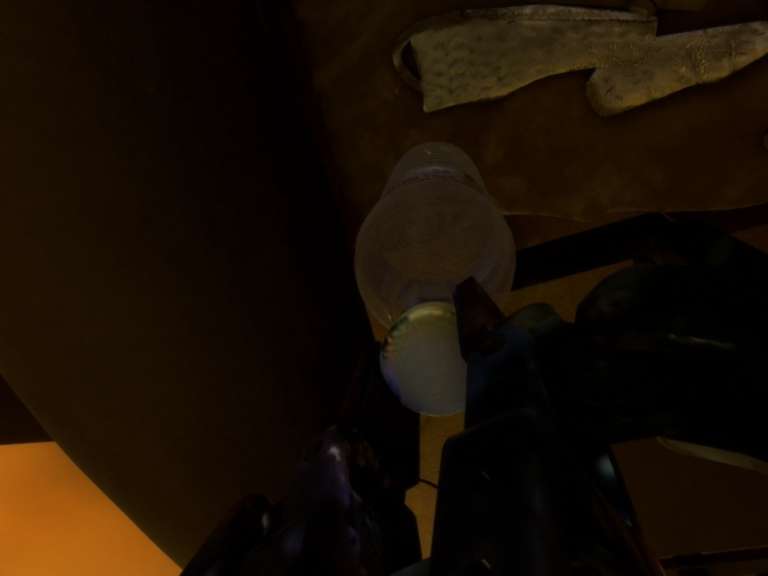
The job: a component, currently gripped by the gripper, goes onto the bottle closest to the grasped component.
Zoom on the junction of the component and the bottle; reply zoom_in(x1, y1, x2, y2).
zoom_in(340, 250, 510, 420)
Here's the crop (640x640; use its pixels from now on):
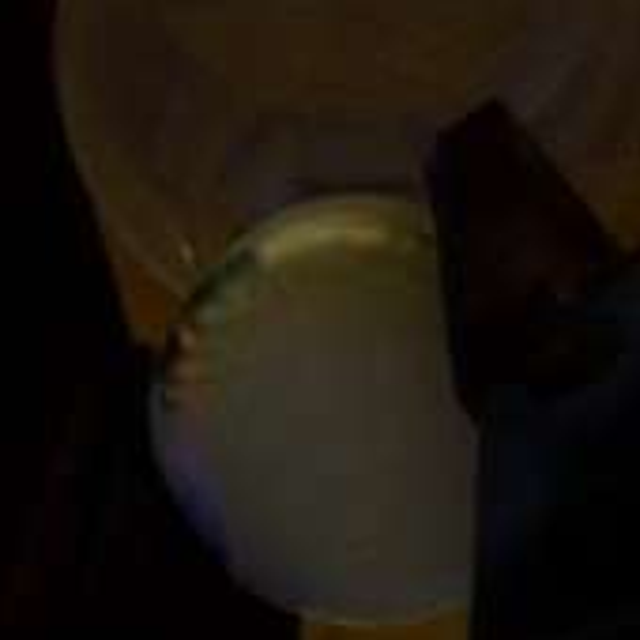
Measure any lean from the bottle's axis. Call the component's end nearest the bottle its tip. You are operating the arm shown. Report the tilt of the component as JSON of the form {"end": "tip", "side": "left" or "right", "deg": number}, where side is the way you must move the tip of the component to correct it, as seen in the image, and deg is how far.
{"end": "tip", "side": "left", "deg": 8}
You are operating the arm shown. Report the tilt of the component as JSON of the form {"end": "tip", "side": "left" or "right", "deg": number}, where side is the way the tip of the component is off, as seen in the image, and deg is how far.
{"end": "tip", "side": "right", "deg": 8}
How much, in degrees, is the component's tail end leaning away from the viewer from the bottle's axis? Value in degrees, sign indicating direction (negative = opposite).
-18
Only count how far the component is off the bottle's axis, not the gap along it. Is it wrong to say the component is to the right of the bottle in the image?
No
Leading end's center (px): (370,387)
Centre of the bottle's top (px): (348,275)
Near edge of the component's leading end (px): (380,193)
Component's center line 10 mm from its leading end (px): (350,431)
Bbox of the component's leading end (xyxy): [180, 194, 573, 574]
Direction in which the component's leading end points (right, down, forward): [0.26, -0.15, 0.95]
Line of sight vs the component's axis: 19°
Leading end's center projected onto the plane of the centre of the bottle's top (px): (369,278)
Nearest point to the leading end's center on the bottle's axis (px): (347,383)
